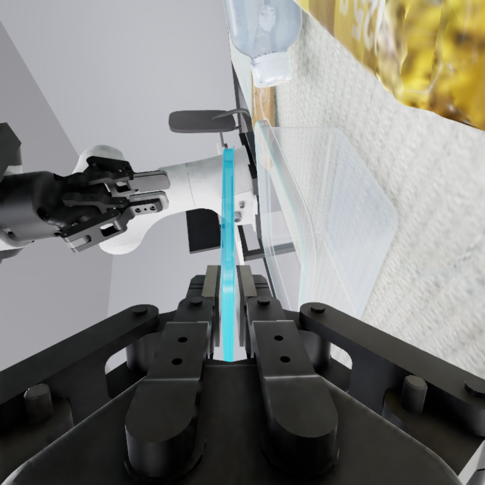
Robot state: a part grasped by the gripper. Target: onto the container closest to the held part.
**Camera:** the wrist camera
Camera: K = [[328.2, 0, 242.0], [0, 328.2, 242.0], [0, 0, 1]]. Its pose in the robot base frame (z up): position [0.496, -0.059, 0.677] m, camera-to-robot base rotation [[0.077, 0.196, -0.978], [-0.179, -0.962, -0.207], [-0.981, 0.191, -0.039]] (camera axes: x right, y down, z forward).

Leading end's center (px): (233, 266)
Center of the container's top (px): (275, 245)
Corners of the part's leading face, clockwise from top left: (233, 131), (235, 265), (233, 384), (232, 266)
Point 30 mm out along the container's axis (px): (232, 254)
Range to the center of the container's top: 22.5 cm
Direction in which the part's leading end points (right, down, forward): [1.00, 0.00, 0.04]
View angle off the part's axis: 89°
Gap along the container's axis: 30.6 mm
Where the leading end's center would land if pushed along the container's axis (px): (275, 258)
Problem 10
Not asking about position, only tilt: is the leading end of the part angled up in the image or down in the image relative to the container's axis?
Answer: Down
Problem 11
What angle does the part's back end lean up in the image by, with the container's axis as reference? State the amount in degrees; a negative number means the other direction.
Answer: 11
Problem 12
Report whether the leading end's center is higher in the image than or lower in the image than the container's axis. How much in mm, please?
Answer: Lower, 8.4 mm
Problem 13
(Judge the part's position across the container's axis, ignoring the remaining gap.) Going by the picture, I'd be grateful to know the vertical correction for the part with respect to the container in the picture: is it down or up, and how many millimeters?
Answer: Up, 8.4 mm
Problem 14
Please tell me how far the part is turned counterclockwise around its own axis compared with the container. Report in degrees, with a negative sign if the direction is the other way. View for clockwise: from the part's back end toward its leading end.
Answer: 2
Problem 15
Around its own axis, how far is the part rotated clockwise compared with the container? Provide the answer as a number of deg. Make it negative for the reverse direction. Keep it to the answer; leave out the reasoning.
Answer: -2
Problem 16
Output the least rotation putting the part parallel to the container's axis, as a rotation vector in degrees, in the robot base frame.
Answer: [11, 2, 0]
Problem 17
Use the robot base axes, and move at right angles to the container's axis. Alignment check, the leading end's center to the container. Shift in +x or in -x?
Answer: +x
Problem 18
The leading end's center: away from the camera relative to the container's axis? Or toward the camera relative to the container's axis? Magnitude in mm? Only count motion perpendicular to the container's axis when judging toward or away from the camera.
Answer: Hard to tell from this view: somewhere between 7.0 mm away and 28.0 mm away. A closer look or another angle would help.
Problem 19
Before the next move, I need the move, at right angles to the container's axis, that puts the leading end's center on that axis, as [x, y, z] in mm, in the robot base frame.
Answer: [8.7, 11.0, 0.0]
